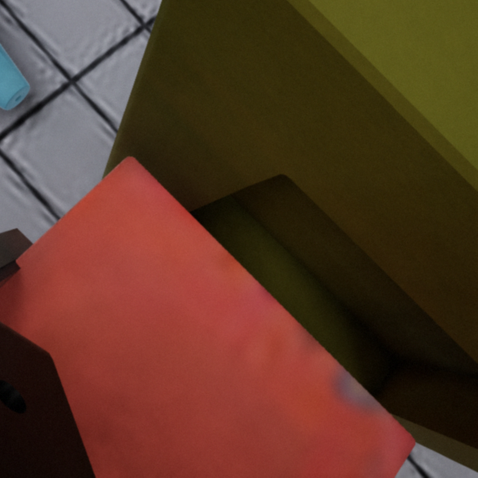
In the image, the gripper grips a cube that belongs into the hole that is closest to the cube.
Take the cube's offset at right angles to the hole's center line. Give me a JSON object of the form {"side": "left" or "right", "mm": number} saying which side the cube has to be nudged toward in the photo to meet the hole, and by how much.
{"side": "right", "mm": 23.0}
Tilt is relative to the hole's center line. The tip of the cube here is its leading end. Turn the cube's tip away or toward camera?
toward
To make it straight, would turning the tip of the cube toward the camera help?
Yes
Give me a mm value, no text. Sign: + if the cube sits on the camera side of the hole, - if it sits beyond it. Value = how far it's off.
-7.5
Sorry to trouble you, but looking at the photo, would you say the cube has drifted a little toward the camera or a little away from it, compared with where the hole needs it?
away
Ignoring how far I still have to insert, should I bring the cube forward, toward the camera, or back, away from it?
I should bring it forward.
